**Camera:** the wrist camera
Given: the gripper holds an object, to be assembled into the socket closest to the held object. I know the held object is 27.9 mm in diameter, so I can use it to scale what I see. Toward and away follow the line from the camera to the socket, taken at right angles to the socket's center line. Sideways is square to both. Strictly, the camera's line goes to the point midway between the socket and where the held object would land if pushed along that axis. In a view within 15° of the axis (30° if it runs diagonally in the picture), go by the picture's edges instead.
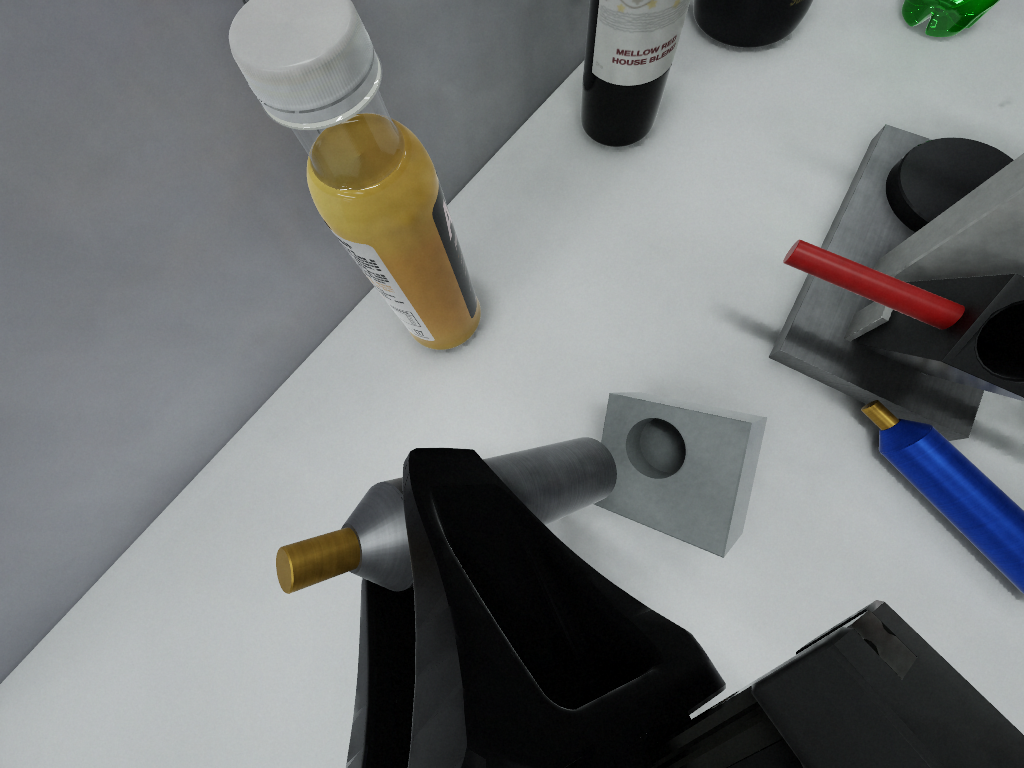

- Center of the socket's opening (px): [654, 448]
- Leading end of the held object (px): [589, 468]
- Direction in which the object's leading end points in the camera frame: [0.68, -0.03, 0.74]
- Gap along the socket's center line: 33.1 mm
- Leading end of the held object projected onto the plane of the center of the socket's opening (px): [622, 458]
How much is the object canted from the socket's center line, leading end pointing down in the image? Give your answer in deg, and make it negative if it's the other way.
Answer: -1
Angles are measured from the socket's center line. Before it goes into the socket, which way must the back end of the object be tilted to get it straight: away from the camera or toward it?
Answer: The back end must be tilted 3° toward the camera.
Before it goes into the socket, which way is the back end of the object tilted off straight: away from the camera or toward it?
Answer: The back end is tilted 3° away from the camera.
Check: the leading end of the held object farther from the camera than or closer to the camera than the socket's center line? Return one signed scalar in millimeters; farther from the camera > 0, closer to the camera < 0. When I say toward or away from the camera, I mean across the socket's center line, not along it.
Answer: 17.6
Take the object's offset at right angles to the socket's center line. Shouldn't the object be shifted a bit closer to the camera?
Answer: Yes
